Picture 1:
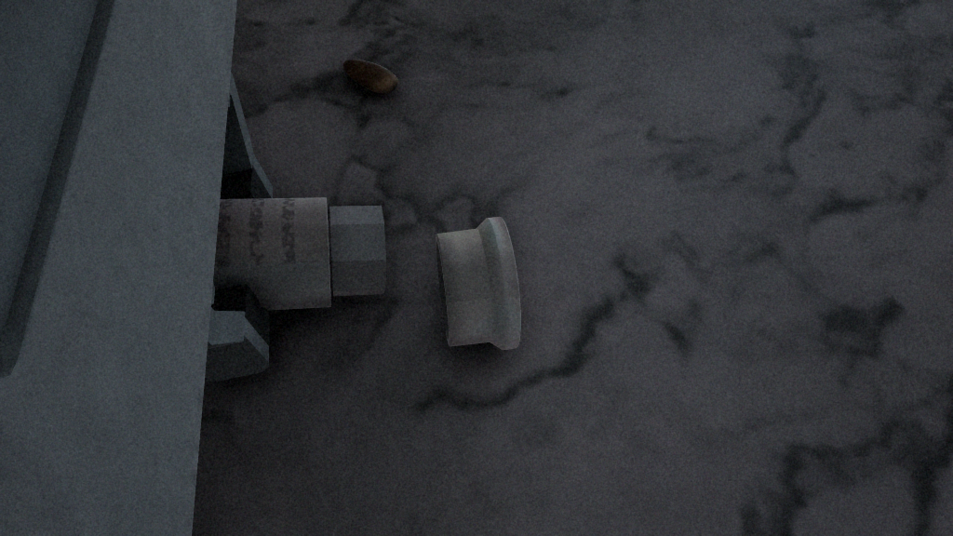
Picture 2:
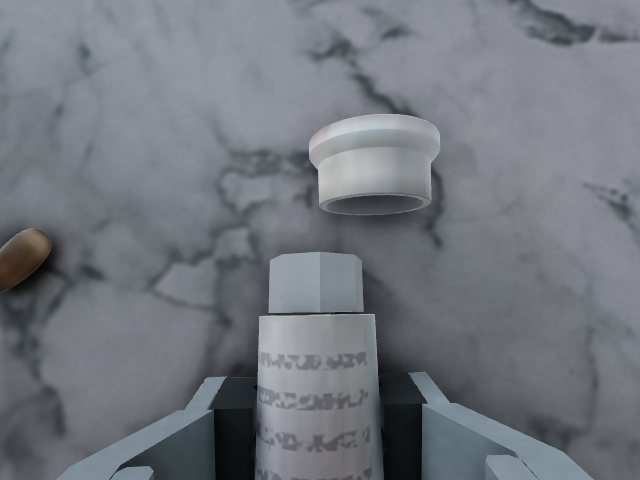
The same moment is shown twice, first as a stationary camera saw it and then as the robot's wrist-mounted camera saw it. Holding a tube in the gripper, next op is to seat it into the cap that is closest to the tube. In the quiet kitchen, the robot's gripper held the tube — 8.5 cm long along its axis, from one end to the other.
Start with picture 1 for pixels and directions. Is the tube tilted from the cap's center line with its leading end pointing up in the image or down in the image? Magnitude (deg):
Down, 4°
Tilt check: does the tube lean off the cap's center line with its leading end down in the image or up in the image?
Down
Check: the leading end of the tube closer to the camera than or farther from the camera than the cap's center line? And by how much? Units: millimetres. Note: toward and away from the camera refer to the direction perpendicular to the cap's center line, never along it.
Farther, 9.4 mm
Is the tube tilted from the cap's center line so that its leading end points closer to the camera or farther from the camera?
Farther
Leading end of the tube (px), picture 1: [382, 250]
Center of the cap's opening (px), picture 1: [442, 290]
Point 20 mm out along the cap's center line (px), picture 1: [363, 299]
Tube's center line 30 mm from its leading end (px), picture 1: [264, 254]
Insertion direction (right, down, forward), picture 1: [0.99, -0.11, 0.11]
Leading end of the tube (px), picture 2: [316, 260]
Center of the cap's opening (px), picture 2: [373, 206]
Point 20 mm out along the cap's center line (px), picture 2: [375, 282]
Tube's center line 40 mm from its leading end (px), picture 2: [318, 429]
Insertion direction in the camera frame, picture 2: [-0.01, -1.00, 0.09]
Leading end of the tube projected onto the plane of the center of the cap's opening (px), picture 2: [315, 207]
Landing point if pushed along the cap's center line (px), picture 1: [435, 244]
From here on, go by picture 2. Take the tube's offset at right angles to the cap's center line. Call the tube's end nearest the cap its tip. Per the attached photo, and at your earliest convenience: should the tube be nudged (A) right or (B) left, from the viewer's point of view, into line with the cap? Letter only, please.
A
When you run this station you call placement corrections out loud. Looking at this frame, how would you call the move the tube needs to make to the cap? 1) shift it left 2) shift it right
2
